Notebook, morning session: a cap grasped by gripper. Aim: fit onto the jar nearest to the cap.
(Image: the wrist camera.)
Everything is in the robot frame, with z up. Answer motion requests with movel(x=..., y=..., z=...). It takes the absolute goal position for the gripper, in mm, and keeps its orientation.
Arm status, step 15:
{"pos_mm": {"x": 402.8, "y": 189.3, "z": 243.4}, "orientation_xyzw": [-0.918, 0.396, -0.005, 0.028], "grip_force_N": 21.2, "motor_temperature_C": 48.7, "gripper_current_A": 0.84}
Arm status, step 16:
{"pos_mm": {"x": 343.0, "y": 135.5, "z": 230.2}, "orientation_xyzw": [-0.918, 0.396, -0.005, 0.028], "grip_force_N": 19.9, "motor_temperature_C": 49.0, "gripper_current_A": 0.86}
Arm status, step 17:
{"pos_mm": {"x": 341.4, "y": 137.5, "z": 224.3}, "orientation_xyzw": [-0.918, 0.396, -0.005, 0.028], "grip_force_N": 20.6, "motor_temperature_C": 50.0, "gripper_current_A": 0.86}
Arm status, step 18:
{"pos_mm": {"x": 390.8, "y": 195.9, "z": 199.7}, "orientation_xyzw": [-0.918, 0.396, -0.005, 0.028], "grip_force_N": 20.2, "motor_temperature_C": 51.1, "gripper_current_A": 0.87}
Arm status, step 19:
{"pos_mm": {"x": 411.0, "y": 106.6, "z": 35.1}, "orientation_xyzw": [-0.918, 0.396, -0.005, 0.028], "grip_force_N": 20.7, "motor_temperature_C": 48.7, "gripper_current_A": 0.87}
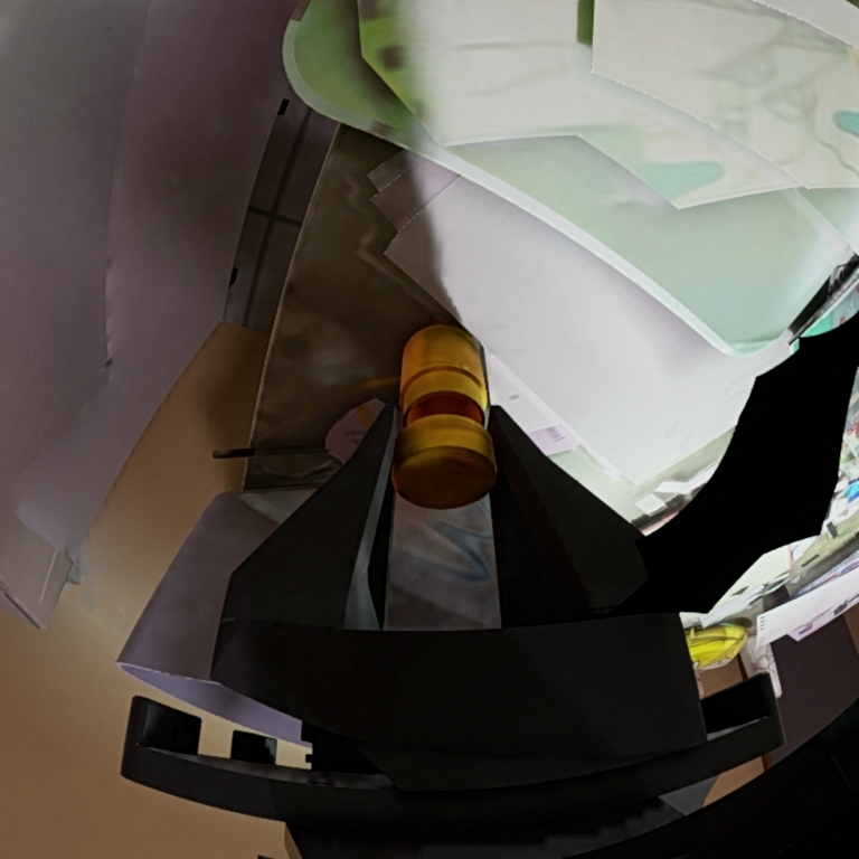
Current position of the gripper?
{"x": 411.0, "y": 106.6, "z": 35.1}
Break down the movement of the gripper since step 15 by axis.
{"x": 8.2, "y": -82.7, "z": -208.3}
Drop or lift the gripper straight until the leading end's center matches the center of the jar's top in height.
movel(x=411.0, y=106.6, z=26.3)
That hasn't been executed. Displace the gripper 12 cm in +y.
movel(x=411.0, y=226.6, z=35.1)
